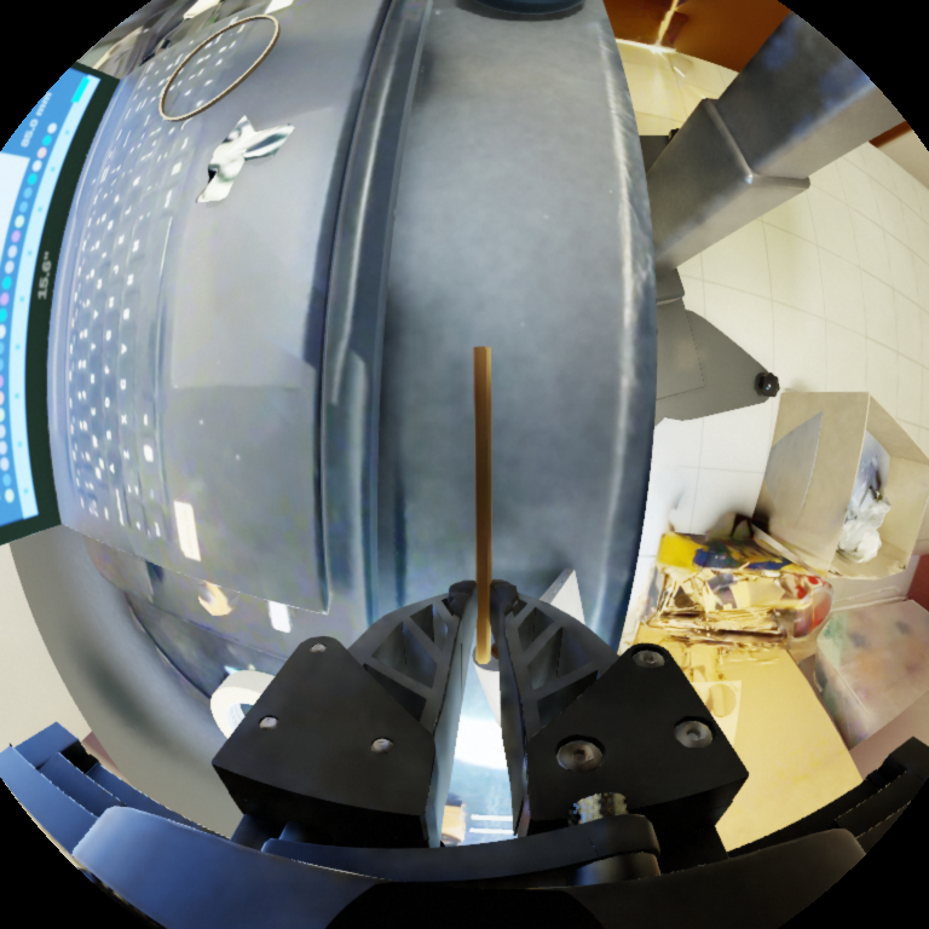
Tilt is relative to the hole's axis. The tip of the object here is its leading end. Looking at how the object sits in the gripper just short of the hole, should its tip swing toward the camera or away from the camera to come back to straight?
Its tip should swing 3.2° toward the camera.
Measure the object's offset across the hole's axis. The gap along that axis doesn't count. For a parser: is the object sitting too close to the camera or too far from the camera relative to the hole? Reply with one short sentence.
It is too close to the camera.
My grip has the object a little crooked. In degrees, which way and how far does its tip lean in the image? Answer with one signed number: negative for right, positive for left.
14.8°
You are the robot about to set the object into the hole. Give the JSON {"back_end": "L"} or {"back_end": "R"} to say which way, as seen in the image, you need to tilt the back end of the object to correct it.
{"back_end": "L"}
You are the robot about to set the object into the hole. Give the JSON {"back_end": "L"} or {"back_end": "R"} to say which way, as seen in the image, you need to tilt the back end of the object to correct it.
{"back_end": "L"}
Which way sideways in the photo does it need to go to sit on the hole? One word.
right
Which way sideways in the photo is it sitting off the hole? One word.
left
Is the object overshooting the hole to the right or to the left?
left
